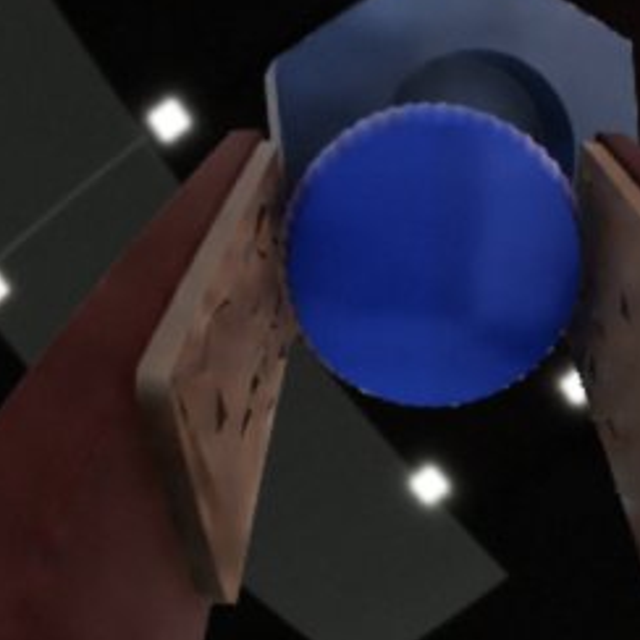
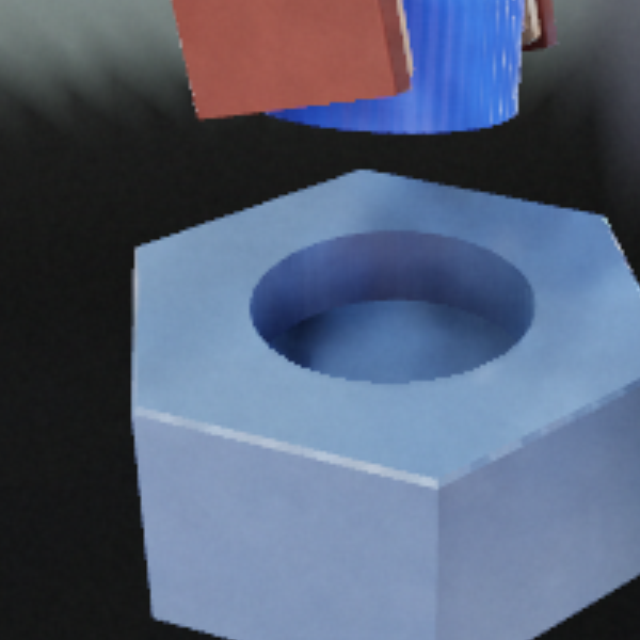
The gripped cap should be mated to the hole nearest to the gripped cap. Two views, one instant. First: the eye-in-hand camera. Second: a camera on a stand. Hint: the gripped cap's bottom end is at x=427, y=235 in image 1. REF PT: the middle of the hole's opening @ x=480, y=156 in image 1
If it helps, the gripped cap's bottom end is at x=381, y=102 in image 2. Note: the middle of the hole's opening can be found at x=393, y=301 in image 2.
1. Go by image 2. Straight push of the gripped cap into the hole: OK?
No. Swing the gripped cap's tail end 3 degrees left and 14 degrees to the near side, pivoting on its leading end. Shift the gripped cap 0.1 cm right and 1.5 cm to the near side. Then guide it straight in.
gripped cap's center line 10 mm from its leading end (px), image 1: x=433, y=257
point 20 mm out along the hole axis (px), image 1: x=543, y=163
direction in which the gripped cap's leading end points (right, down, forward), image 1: [-0.02, -0.20, 0.98]
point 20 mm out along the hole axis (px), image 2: x=392, y=137
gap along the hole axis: 1.7 cm
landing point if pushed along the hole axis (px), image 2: x=383, y=231
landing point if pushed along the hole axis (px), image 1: x=392, y=217
